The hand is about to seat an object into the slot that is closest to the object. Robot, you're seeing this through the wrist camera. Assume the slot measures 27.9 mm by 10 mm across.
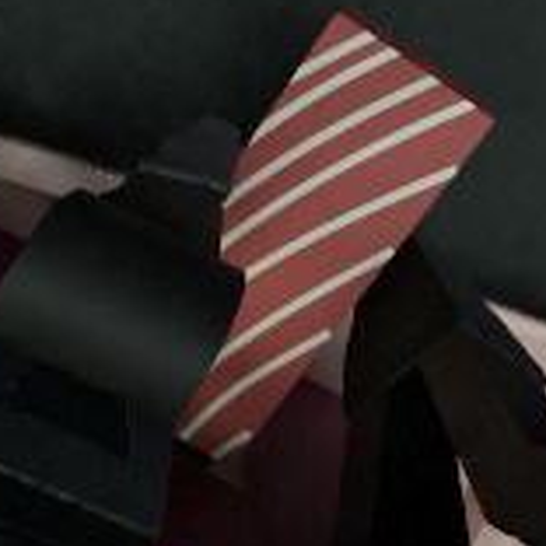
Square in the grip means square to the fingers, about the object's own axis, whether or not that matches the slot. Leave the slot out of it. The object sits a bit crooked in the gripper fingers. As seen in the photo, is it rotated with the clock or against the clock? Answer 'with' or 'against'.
with

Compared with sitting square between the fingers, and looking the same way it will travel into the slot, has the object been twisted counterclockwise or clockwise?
clockwise

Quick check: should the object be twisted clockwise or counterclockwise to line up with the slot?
counterclockwise

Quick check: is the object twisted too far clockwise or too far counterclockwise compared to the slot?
clockwise

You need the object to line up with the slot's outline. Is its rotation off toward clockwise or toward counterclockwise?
It's off toward clockwise.
